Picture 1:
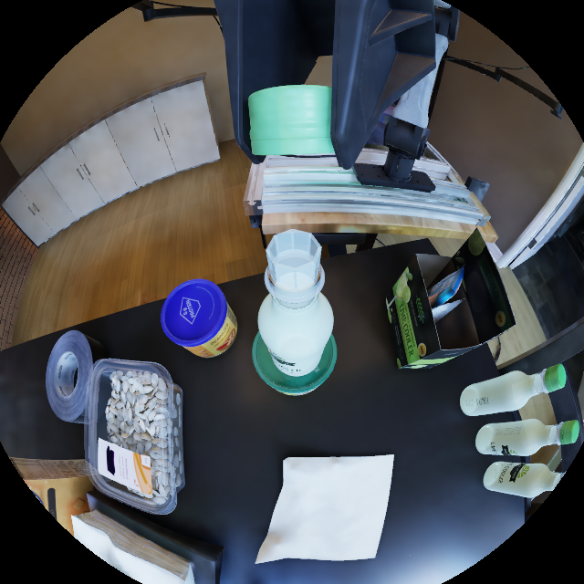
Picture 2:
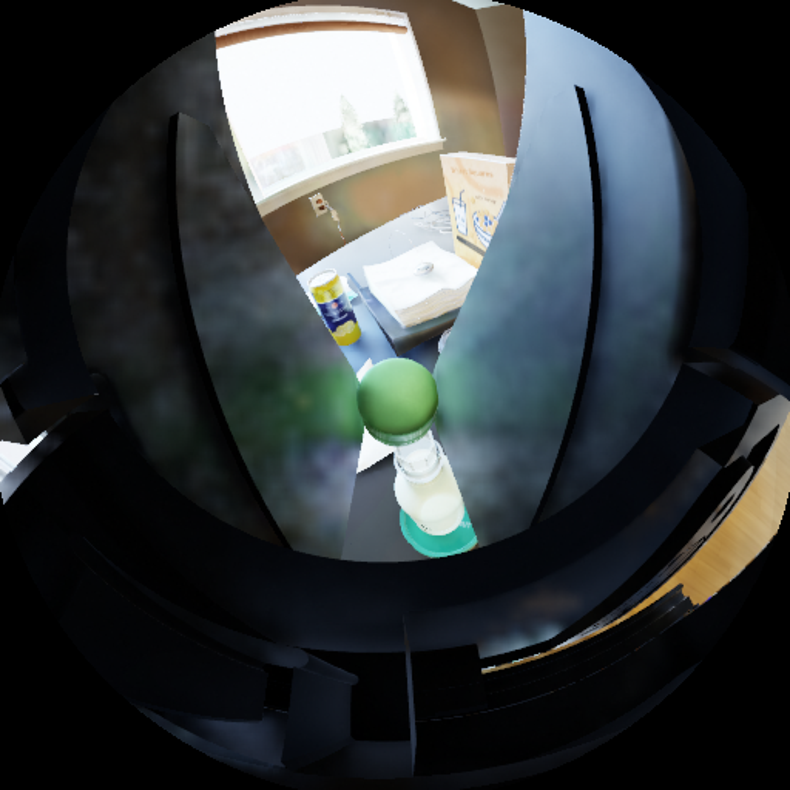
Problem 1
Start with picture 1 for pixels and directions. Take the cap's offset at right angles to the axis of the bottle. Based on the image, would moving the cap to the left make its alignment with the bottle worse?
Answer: No
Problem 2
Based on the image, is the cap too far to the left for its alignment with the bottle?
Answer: No
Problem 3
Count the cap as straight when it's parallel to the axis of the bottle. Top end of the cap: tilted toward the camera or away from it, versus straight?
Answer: Away
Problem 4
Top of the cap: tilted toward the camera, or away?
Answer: Away
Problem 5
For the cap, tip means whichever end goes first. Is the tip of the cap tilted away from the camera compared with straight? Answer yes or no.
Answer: no
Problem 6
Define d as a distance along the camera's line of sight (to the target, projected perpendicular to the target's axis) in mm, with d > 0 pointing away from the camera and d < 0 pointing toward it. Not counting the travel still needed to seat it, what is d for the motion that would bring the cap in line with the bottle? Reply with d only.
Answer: -5.2
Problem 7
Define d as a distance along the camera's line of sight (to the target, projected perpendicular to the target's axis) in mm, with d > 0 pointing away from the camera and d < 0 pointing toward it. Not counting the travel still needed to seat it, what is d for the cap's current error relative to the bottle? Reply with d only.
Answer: 5.2
